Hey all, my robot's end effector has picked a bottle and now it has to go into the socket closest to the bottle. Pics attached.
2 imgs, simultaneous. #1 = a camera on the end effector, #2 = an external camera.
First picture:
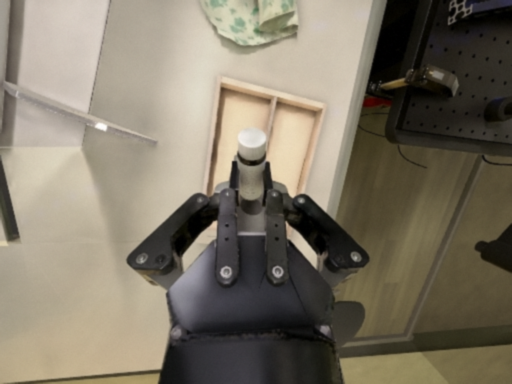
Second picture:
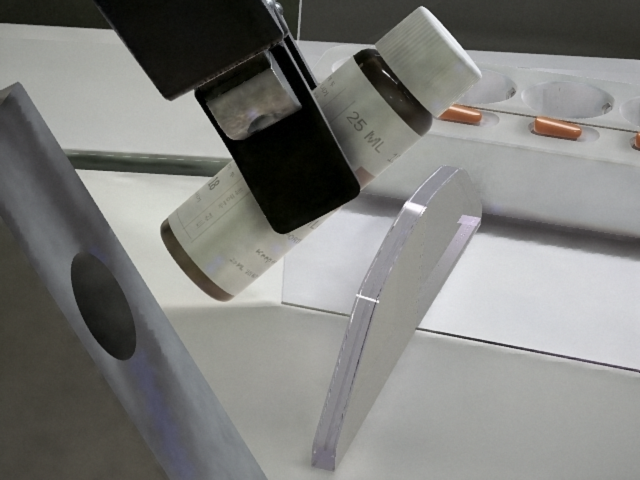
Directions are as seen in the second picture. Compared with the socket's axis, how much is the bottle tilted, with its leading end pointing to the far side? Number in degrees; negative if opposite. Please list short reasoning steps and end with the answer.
If it were straight, the bottle would be seen about 69° from end-on
It's seen about 77° from end-on
Its rear end leans 77 - 69 = 8° to the far side, so its leading end points to the near side
Answer: -8
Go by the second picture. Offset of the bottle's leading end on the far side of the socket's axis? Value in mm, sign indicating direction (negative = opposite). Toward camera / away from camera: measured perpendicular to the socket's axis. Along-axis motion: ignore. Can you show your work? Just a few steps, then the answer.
The second picture: leading end at [191, 265], socket at [104, 305]
The first picture: leading end at [250, 191], socket at [251, 205]
Let g be the gap along the axis, d the offset away from the second picture's camera, and s the offset downward in the second picture
s ≈ 0.0 mm
In the second picture it looks 21.7 mm out along the axis: 0.92 g + 0.4 d = 21.7
In the first picture it looks -6.2 mm across the axis (right is positive): -1.0 d + 0.07 s = -6.2
Solving: g = 20.9 mm, d = 6.2 mm
Answer: +6.2
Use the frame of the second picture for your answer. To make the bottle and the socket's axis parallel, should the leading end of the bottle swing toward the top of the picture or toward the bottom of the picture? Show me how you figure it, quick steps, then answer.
Leading end at [191, 265]
50 mm back along its center line: [357, 122]
If it were straight, that would be at [385, 176]
The difference has a component of 61.6 px toward the top of the picture
At about 4.53 px/mm, that's 61.6 / 4.53 = 13.6 mm
Its rear end leans asin(13.6 / 50) = 16° that way, so its leading end points toward the bottom of the picture
Answer: Up
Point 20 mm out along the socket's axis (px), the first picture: [255, 194]
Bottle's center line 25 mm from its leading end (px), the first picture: [251, 178]
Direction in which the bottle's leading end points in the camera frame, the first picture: [-0.04, 0.51, 0.86]
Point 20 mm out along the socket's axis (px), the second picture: [178, 271]
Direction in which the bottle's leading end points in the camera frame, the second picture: [-0.75, 0.64, 0.18]
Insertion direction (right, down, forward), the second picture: [-0.87, 0.39, 0.30]
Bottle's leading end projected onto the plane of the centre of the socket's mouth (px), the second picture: [113, 301]
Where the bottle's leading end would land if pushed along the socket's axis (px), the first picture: [246, 203]
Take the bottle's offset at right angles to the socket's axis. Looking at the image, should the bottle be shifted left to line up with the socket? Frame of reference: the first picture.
No
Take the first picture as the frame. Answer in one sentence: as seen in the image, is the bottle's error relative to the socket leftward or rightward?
Its error is leftward.
